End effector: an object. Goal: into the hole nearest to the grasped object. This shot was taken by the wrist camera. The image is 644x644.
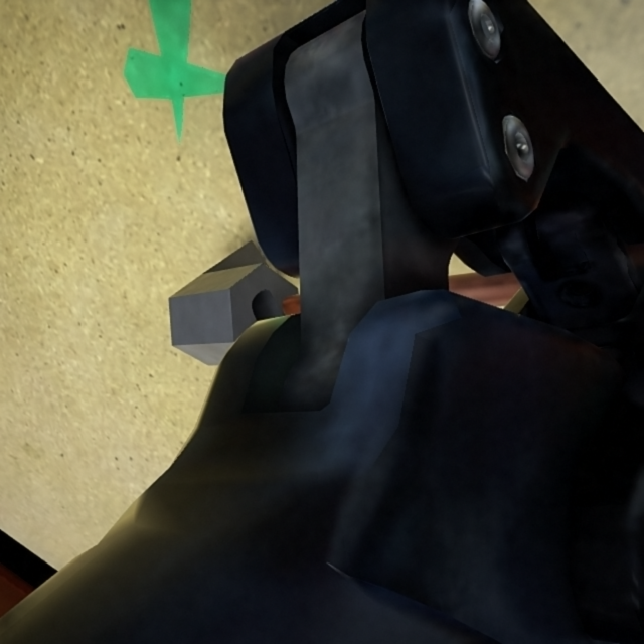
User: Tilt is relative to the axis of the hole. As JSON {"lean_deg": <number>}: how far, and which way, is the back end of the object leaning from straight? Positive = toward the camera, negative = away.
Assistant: {"lean_deg": 6}
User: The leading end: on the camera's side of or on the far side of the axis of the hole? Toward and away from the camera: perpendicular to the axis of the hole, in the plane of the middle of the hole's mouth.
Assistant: Far side
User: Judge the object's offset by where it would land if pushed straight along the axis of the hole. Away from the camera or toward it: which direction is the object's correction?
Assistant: Toward the camera.
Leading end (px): (286, 311)
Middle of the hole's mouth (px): (267, 313)
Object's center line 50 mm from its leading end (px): (378, 301)
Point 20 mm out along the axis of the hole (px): (304, 310)
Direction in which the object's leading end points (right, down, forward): [-0.62, 0.05, 0.78]
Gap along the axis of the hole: 0.003 m
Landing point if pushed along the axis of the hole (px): (281, 312)
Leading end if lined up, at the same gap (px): (271, 313)
